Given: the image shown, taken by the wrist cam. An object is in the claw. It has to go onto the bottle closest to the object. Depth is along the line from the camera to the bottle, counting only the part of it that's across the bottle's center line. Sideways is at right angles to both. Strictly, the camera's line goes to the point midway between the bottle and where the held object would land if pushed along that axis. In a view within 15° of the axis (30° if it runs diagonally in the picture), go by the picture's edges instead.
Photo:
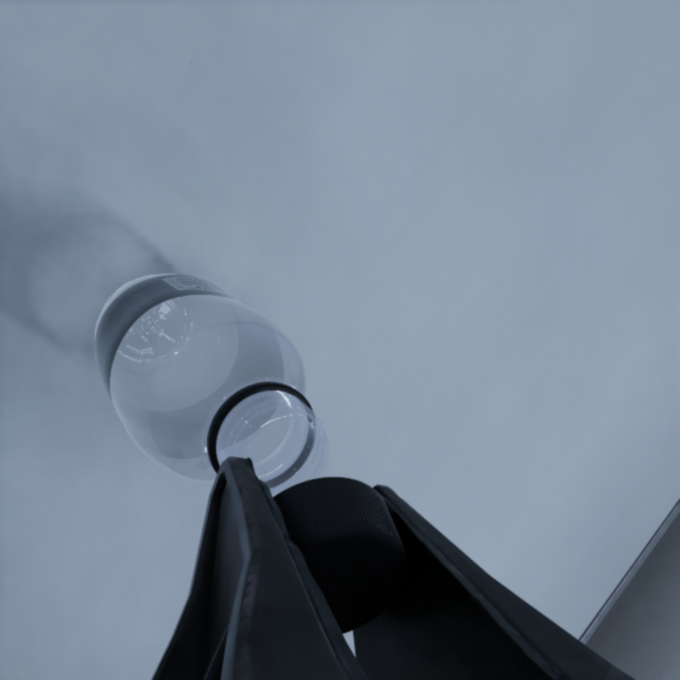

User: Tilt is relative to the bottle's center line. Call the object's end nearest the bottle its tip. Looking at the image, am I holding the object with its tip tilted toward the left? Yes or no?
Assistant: No
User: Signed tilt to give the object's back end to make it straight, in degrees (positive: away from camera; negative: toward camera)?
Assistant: -3°
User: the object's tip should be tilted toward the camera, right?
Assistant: no
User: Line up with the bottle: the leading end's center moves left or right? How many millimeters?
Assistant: 6.0 mm right
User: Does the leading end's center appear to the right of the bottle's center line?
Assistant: no
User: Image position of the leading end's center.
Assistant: [318, 532]
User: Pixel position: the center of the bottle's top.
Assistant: [286, 459]
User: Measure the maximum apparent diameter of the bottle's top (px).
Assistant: 102
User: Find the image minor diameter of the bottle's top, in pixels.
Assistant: 81
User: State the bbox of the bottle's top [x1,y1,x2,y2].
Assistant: [239, 412, 329, 505]
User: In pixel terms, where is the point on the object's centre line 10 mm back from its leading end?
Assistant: [329, 572]
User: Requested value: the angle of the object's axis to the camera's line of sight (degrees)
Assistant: 49
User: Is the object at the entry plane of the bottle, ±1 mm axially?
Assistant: no
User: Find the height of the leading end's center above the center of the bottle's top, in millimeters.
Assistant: 29.5
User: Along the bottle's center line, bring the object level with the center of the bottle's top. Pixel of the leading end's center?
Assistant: [263, 471]
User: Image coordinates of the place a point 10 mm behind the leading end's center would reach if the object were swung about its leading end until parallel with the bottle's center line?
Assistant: [341, 559]
